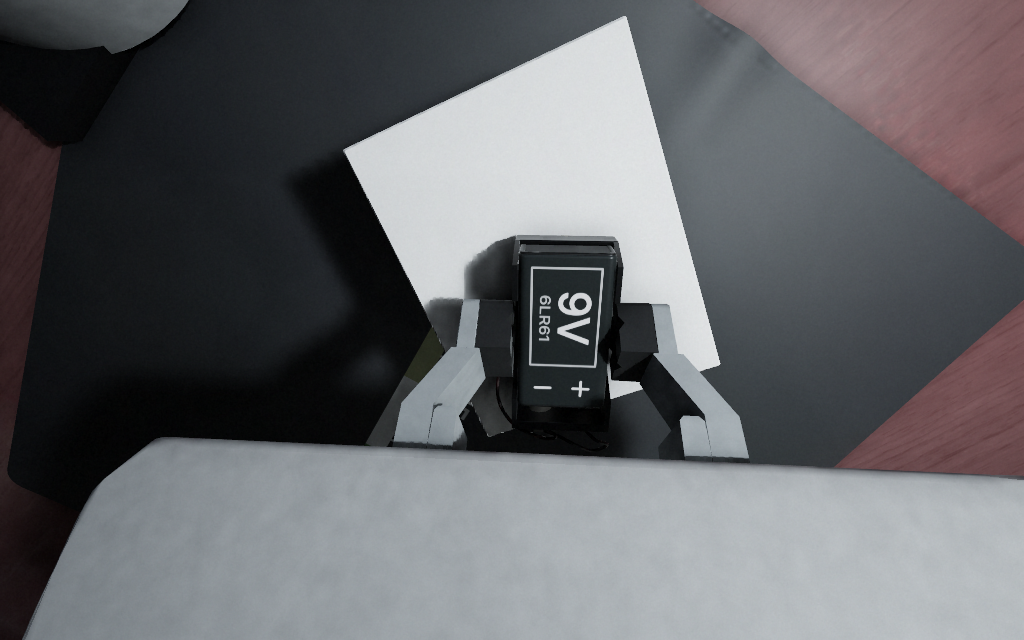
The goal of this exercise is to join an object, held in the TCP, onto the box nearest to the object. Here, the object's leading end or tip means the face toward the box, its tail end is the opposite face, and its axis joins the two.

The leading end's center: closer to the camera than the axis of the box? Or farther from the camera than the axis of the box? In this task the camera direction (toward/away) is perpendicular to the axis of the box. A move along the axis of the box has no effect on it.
farther
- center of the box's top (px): (544, 265)
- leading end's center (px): (561, 321)
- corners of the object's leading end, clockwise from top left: (516, 234), (614, 235), (600, 397), (515, 394)
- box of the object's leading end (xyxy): [515, 234, 614, 397]
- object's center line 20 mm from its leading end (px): (563, 347)
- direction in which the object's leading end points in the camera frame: [0.07, -0.36, 0.93]
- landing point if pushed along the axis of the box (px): (560, 319)
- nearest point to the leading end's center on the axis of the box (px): (544, 266)
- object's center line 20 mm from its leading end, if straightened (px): (564, 347)
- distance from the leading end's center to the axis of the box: 18.7 mm
